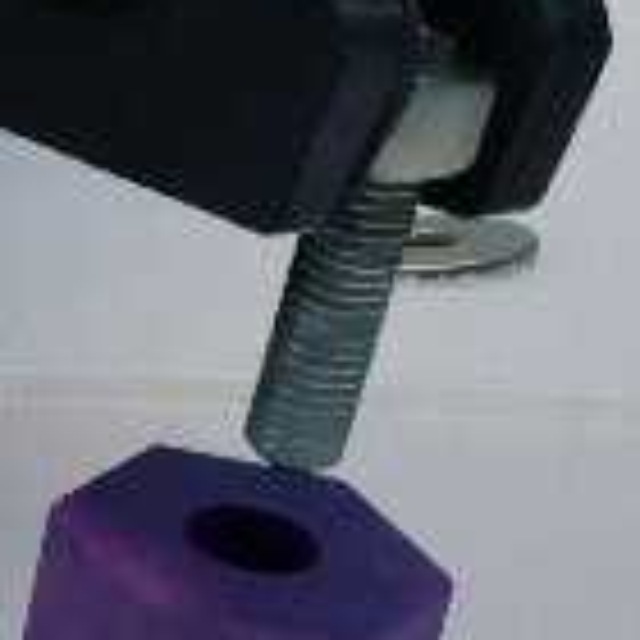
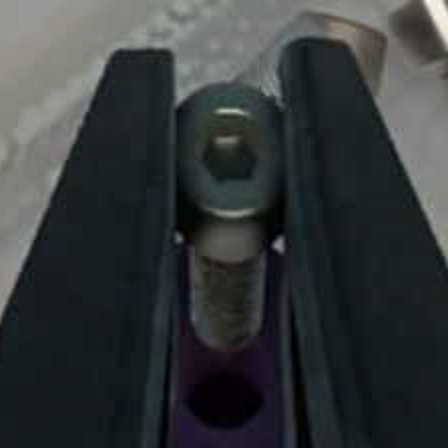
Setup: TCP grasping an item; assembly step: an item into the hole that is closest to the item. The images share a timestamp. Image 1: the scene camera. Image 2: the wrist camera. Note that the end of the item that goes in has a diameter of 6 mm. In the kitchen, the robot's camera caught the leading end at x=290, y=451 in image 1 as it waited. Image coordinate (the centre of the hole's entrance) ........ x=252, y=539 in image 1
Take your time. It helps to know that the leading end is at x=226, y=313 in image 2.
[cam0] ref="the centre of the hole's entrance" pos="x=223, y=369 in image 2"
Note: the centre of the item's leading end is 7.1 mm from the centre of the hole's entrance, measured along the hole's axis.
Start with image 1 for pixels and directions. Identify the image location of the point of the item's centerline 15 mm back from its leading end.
x=354, y=231
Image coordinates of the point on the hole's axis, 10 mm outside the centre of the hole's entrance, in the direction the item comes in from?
x=286, y=392
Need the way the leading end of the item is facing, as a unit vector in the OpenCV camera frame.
[-0.14, 0.88, 0.46]
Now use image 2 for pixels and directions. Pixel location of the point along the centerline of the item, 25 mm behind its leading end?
x=229, y=160
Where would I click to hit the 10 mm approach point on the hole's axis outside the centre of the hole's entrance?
x=222, y=329
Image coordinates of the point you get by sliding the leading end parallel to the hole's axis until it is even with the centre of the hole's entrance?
x=226, y=342
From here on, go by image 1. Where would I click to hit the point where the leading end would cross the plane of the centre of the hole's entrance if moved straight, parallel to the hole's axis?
x=265, y=555
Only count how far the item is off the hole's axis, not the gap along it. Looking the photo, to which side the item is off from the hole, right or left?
Right
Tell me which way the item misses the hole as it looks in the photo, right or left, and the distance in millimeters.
Right, 1.0 millimeters
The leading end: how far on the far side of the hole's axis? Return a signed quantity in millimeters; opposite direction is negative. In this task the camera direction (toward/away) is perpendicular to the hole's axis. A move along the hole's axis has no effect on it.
-1.7
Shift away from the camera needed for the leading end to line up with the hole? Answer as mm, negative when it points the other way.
1.7
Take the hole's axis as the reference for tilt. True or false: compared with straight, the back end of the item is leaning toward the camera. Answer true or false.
true
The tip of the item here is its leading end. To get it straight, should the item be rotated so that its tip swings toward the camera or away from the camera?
Toward the camera
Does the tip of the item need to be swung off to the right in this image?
Yes.
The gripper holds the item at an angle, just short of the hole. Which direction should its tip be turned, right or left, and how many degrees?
Right, 2 degrees
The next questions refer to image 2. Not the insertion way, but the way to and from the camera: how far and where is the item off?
1.9 mm too far from the camera
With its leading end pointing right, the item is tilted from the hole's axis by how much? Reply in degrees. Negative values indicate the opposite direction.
-1
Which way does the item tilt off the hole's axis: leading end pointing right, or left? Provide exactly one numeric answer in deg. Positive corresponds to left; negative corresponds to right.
1
